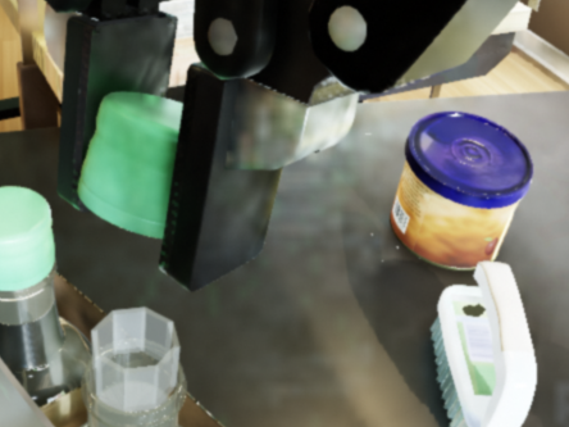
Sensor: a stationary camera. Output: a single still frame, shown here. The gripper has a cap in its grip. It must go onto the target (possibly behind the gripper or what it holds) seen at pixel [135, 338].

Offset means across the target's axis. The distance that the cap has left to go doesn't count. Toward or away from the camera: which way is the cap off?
Toward the camera

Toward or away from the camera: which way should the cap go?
Away from the camera

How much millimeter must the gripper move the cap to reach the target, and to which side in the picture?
1.0 mm to the left

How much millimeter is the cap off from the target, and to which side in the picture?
1.0 mm to the right

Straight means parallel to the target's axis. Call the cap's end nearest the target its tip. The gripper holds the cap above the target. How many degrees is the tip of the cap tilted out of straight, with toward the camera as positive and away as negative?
+16°

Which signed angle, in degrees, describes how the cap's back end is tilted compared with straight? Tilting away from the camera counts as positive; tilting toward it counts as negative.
+16°

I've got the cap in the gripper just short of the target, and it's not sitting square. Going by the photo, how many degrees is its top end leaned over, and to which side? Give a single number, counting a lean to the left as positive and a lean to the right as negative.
-15°

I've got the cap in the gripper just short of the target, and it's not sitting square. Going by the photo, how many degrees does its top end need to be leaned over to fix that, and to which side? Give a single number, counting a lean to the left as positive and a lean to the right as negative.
15°
